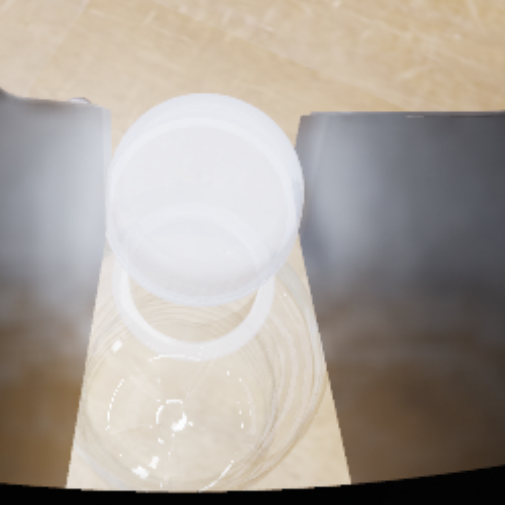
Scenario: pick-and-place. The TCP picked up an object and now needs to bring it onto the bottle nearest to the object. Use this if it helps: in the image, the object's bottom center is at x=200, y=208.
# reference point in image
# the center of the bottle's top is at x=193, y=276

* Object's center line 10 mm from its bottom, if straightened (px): x=203, y=180
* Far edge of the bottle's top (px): x=204, y=200
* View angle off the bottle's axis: 18°
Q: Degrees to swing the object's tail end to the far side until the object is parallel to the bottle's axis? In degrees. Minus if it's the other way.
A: +7
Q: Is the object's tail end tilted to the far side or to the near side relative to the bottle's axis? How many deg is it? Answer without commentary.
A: Near side, 7°
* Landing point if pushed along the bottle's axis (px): x=190, y=279
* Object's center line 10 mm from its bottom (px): x=205, y=189
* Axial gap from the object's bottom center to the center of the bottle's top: 34.0 mm
